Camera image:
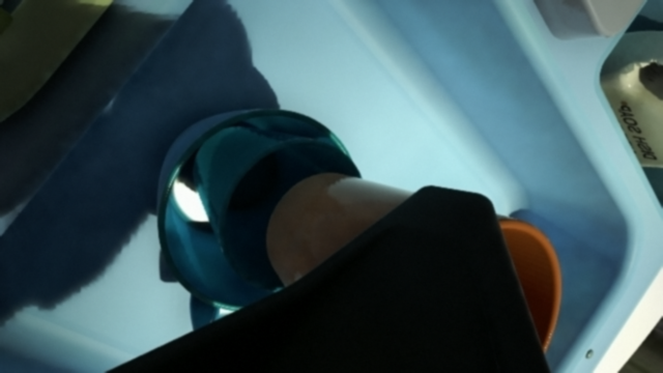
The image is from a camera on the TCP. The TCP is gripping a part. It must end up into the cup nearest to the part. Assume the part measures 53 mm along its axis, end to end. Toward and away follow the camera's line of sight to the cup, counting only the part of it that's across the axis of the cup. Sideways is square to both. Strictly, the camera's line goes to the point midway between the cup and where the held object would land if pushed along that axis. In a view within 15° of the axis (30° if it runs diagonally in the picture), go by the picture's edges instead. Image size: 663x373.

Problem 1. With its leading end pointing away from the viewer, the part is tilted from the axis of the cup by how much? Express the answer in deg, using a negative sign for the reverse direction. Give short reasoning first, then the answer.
Leading end at [320, 229]
10 mm back along its center line: [341, 244]
If it were straight, that would be at [340, 244]
The difference has a component of 0.5 px away from the viewer
At about 3.38 px/mm, that's 0.5 / 3.38 = 0.1 mm
Its back end leans asin(0.1 / 10) = 1° that way, so its leading end points toward the viewer
=> -1

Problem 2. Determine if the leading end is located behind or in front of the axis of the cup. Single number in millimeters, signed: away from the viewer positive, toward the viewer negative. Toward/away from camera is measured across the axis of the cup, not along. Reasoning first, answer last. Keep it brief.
Leading end at [320, 229], cup at [299, 218]
Gap along the axis ≈ 3.9 mm
Pushed straight in, it lands at [313, 224]
Its miss has a component of 15.0 px away from the viewer
Scale that way ≈ 3.27 px/mm
Offset = 15.0 / 3.27 = 4.6 mm
=> 4.6

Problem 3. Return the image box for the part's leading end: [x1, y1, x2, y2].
[264, 171, 370, 285]

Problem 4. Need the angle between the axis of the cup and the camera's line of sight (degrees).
32

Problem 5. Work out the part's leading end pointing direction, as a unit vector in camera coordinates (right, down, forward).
[-0.50, -0.26, 0.83]
